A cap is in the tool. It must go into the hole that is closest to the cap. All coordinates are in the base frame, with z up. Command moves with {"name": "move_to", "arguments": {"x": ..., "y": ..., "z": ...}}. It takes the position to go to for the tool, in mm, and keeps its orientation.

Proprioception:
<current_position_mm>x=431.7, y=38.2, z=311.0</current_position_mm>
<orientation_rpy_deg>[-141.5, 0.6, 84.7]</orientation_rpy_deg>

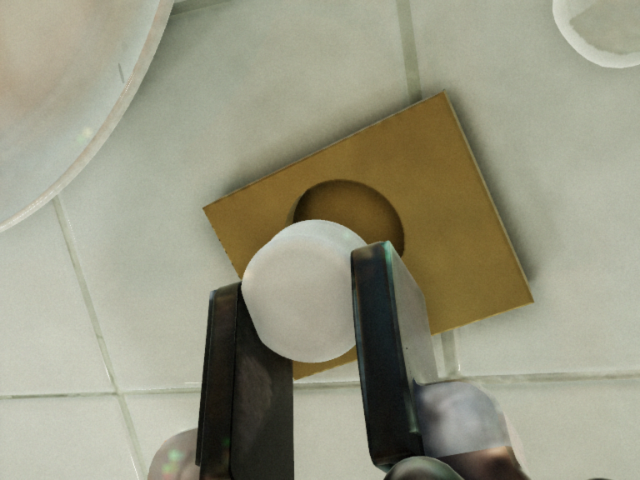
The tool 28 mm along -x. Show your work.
Now at x=431.7, y=38.2, z=311.0
Move by x=-28.0, y=0.0, z=0.0
x: 431.7 - 28.0 = 403.7
y: 38.2 + 0.0 = 38.2
z: 311.0 + 0.0 = 311.0
Answer: {"name": "move_to", "arguments": {"x": 403.7, "y": 38.2, "z": 311.0}}
